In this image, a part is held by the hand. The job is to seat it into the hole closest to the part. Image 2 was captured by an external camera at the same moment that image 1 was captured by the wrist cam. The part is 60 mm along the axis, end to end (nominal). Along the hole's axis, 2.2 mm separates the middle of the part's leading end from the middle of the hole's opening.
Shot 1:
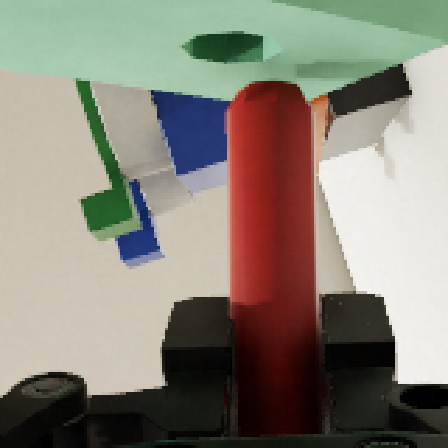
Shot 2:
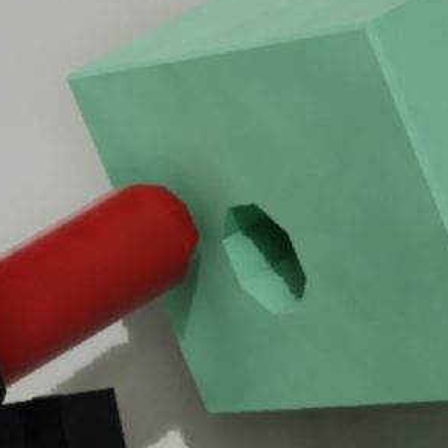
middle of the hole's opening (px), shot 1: (232, 48)
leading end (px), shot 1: (270, 88)
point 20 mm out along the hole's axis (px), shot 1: (231, 222)
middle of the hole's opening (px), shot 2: (263, 259)
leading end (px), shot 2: (173, 220)
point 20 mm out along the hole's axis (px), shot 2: (97, 354)
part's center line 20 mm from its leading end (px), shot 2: (8, 317)
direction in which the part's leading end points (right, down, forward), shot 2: [0.75, -0.47, 0.46]
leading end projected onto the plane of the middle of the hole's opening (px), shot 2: (190, 210)
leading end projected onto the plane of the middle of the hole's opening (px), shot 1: (270, 71)
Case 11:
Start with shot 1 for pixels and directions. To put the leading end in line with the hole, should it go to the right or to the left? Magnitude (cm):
left, 0.45 cm
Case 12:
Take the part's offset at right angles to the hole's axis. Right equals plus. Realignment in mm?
-4.5 mm
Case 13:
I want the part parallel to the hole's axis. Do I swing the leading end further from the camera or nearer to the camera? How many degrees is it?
nearer, 1°
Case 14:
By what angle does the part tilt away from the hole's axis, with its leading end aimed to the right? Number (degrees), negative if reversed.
-1
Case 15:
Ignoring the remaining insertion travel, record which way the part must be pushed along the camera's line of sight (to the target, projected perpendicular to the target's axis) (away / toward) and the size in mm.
Toward, 9.0 mm
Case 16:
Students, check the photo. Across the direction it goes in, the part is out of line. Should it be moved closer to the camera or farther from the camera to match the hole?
Closer
